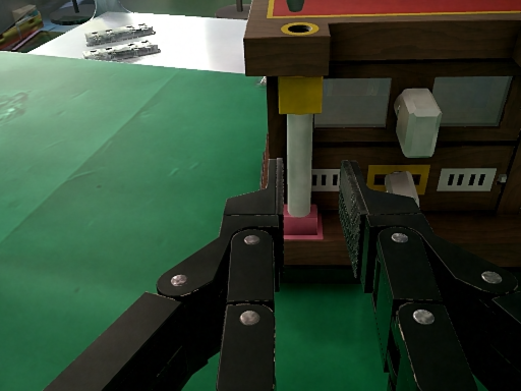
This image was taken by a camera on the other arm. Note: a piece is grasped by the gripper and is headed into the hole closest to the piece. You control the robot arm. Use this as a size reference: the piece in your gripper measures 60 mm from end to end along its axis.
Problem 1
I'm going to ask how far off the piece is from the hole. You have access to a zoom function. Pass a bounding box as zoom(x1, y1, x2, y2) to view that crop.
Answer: zoom(250, 0, 360, 110)
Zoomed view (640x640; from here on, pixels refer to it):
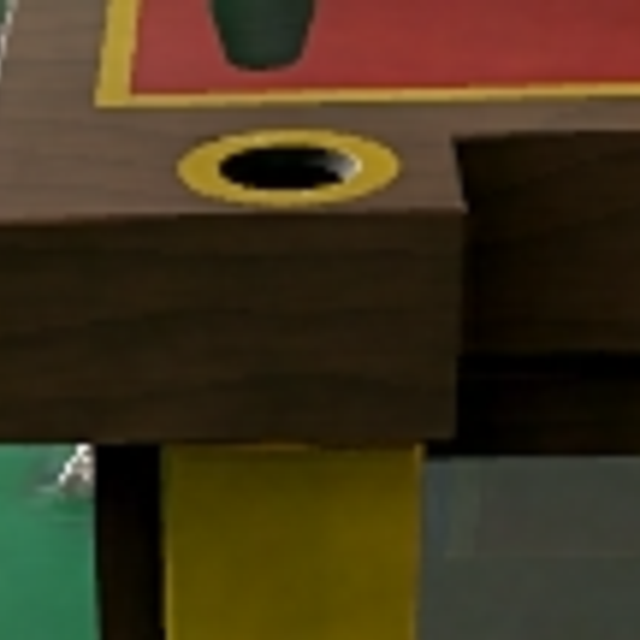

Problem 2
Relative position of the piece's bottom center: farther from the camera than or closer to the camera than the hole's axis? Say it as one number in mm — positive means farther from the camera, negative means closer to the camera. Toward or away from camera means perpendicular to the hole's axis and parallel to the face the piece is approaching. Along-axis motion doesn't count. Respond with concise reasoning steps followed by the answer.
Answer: Bottom at x=263, y=64, hole at x=288, y=166
Gap along the axis ≈ 7.6 mm
Pushed straight in, it lands at x=263, y=200
Its miss has a component of 33.7 px closer to the camera
Scale that way ≈ 5.82 px/mm
Offset = 33.7 / 5.82 = 5.8 mm
=> -5.8

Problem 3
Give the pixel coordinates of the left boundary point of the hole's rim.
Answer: x=226, y=167

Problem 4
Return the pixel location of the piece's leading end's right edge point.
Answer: x=308, y=63

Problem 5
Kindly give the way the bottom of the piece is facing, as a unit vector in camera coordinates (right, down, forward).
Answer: [0.05, 0.86, 0.51]

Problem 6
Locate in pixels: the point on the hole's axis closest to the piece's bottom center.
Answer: x=289, y=33
